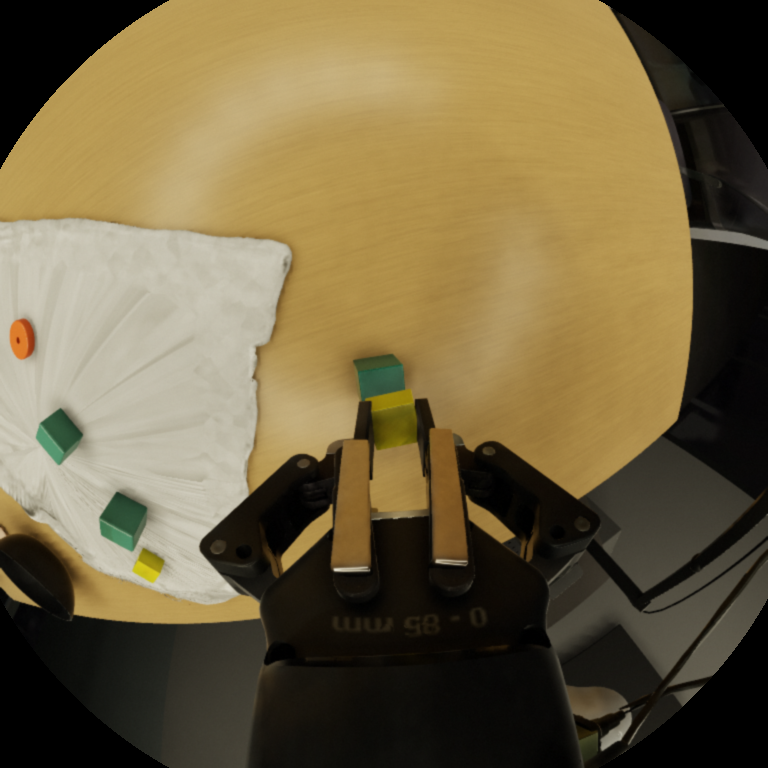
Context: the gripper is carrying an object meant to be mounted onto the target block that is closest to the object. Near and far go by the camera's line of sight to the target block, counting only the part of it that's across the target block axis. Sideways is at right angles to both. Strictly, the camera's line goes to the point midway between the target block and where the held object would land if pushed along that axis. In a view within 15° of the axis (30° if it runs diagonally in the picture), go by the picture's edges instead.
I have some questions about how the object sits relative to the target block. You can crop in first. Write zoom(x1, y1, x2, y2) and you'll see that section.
zoom(320, 340, 450, 470)
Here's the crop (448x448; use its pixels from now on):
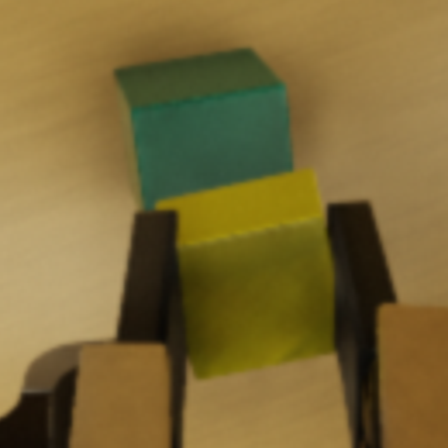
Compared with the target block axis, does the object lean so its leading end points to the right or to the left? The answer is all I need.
right
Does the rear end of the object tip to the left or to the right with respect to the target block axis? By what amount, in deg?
left, 12.7°
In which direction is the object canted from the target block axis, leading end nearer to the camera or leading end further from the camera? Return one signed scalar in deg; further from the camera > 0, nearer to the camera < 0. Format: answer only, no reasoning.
-1.7
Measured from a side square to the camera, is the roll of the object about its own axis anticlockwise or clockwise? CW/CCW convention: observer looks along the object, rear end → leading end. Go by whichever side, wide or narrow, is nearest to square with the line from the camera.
anticlockwise
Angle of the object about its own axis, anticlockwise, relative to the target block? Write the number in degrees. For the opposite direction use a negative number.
8.5
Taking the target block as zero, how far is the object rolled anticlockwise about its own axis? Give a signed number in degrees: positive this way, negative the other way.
8.5
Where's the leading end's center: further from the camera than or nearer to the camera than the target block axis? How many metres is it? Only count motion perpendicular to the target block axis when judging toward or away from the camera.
further, 0.0040 m
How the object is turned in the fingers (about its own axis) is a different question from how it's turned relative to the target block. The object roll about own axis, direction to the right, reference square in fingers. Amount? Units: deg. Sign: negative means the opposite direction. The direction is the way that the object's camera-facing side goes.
-9.4
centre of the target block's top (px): (217, 165)
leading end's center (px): (251, 249)
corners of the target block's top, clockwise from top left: (129, 108), (287, 82), (298, 218), (148, 246)
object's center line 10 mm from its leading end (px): (254, 285)
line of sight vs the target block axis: 24.5°
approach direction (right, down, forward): [-0.21, -0.35, 0.91]
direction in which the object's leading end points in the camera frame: [-0.03, -0.47, 0.88]
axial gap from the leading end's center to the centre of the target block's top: 0.0268 m
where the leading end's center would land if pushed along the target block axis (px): (217, 188)
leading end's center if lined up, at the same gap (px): (251, 225)
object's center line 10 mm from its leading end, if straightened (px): (266, 277)
